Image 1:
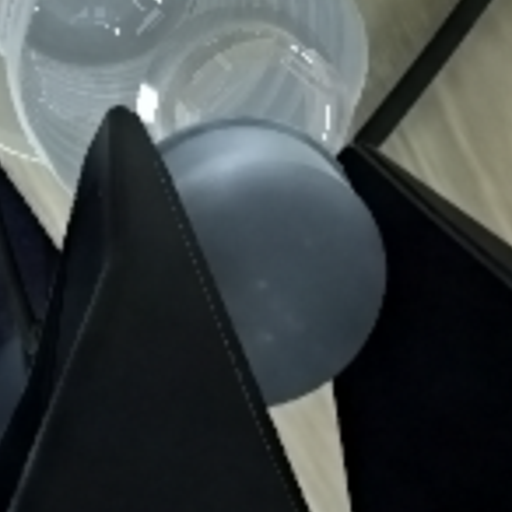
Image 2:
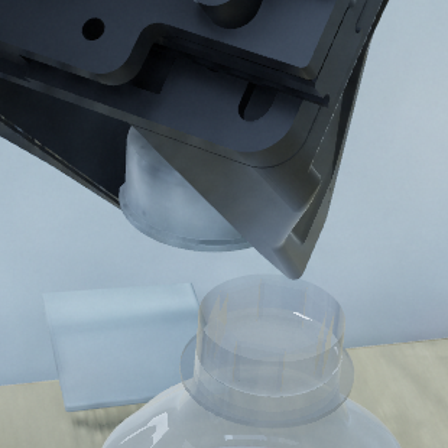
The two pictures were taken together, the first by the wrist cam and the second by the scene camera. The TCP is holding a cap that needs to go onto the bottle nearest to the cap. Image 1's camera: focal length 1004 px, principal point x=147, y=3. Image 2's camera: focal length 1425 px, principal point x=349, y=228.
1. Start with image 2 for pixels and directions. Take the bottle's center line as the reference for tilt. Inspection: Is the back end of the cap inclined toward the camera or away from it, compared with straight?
The back end is inclined 2° toward the camera.

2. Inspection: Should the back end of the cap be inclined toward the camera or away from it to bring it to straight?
The back end should be inclined 2° away from the camera.

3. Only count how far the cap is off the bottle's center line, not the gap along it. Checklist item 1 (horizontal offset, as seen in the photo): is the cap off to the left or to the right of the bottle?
Left

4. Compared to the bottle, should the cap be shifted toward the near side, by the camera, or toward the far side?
Toward the far side, 1.8 mm.

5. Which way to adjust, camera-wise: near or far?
Far.

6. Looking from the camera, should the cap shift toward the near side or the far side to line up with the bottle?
Far side
